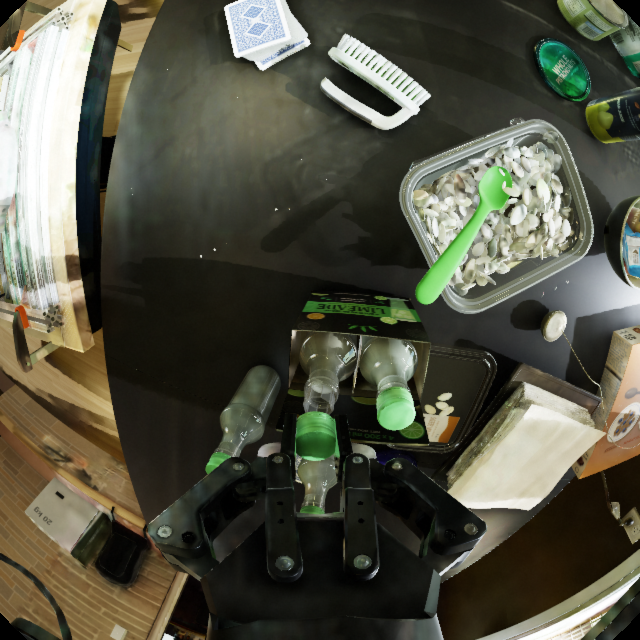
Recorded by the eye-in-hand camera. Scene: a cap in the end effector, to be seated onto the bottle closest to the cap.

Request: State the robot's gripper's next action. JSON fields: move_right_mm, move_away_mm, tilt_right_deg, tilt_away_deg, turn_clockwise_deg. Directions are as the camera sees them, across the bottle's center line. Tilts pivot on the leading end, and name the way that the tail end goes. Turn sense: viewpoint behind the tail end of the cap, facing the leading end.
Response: {"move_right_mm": -0.4, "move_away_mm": 0.2, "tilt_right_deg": -9, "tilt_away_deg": 1, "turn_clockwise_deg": 0}
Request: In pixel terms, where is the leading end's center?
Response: (314, 426)
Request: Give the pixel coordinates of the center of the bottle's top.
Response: (318, 407)
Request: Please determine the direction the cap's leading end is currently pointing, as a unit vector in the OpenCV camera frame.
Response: [-0.04, -0.39, 0.92]
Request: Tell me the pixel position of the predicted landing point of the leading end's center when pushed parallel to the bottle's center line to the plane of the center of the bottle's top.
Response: (318, 407)
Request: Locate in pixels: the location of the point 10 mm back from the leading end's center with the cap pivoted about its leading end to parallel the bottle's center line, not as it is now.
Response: (312, 437)
